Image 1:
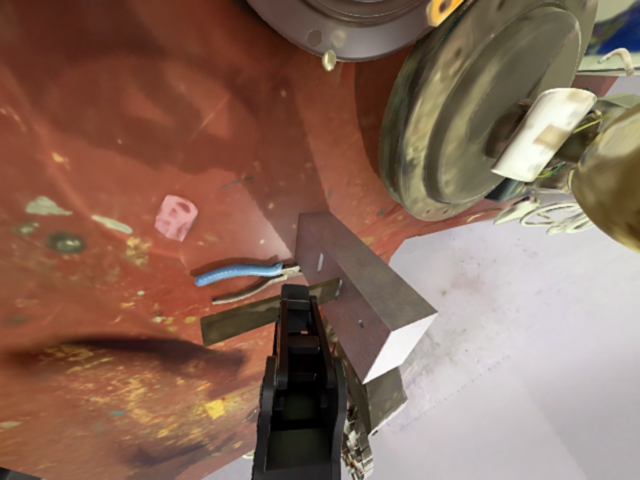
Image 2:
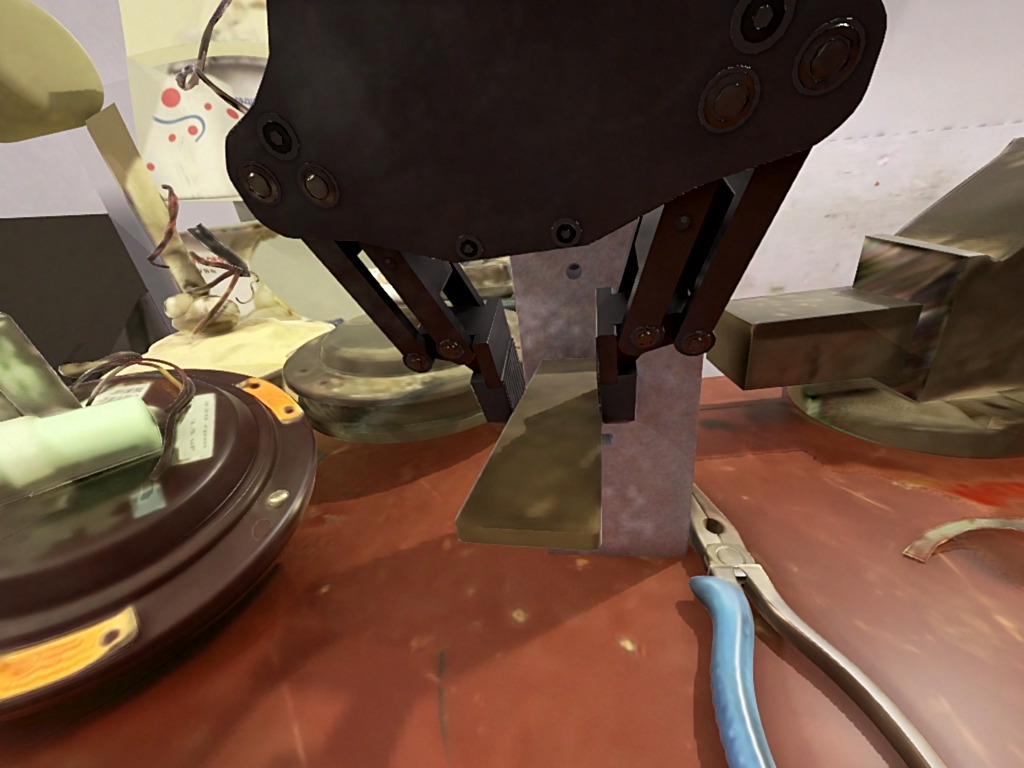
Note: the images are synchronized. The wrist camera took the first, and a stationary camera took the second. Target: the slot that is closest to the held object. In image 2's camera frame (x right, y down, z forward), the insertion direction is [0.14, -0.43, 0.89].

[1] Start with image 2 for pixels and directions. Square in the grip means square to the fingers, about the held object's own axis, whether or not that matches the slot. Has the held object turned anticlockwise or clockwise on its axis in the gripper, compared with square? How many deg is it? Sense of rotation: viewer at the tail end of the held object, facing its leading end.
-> clockwise, 1°
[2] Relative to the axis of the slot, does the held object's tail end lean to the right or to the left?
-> left
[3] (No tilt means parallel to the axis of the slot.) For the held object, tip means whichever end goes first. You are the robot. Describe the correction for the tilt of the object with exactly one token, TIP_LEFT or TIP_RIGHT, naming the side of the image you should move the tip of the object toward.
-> TIP_LEFT
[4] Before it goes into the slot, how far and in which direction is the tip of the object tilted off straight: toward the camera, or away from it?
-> 7° away from the camera
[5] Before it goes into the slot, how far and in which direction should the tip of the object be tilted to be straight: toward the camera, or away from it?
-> 7° toward the camera
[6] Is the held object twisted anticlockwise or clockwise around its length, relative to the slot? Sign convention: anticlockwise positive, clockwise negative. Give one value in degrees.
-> 0
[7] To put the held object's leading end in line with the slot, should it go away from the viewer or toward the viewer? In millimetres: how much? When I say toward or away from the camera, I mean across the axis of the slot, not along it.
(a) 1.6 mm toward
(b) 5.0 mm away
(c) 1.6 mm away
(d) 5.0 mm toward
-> c
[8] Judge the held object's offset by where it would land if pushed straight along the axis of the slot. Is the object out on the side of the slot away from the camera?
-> No
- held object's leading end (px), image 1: (336, 289)
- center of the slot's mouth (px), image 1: (337, 289)
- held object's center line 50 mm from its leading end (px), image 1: (279, 307)
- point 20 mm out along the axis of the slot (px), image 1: (316, 294)
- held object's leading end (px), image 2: (571, 363)
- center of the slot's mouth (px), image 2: (579, 363)
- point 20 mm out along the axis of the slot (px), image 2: (580, 386)
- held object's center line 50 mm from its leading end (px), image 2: (556, 416)
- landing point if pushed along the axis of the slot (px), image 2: (571, 360)
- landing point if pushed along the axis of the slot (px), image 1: (339, 288)
